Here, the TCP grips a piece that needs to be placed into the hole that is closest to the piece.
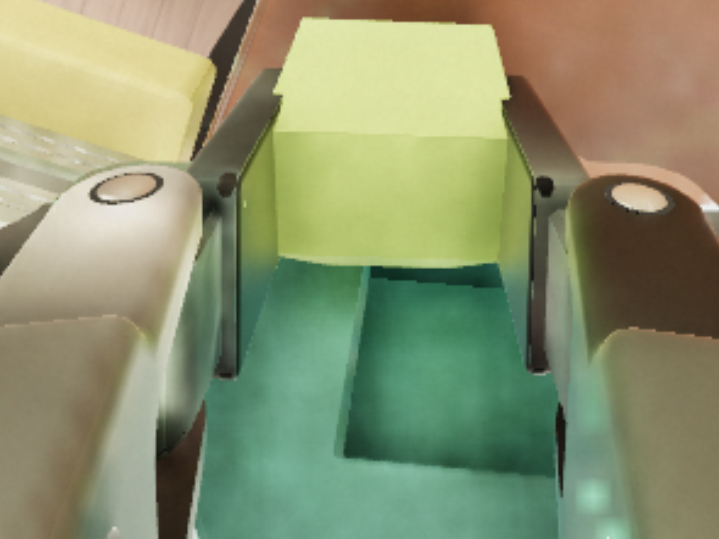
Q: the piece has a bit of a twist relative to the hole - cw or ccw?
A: ccw
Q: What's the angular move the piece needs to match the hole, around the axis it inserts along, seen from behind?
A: 3 degrees clockwise
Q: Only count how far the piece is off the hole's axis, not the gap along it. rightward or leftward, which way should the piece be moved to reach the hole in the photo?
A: rightward
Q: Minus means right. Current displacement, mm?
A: 15.1 mm
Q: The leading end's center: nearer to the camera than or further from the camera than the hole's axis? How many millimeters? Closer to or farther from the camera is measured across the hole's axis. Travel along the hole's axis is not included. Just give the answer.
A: further, 14.4 mm
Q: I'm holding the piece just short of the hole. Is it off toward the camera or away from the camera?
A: It's off away from the camera.
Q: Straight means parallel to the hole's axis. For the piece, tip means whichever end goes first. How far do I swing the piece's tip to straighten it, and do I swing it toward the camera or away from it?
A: 5°, away from the camera
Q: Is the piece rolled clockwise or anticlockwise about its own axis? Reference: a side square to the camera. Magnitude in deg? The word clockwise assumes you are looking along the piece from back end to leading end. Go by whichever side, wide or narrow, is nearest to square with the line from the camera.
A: clockwise, 1°
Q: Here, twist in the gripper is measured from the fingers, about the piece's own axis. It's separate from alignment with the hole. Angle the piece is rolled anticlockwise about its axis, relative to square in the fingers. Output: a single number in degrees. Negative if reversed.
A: 0
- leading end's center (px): (389, 202)
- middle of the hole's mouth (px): (481, 326)
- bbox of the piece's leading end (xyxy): [284, 145, 486, 275]
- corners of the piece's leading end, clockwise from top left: (314, 145), (470, 150), (486, 275), (284, 269)
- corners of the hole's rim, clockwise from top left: (371, 216), (586, 234), (642, 485), (332, 456)
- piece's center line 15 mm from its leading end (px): (392, 120)
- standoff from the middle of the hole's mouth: 6.5 mm
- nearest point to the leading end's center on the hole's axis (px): (485, 294)
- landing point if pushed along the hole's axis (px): (388, 232)
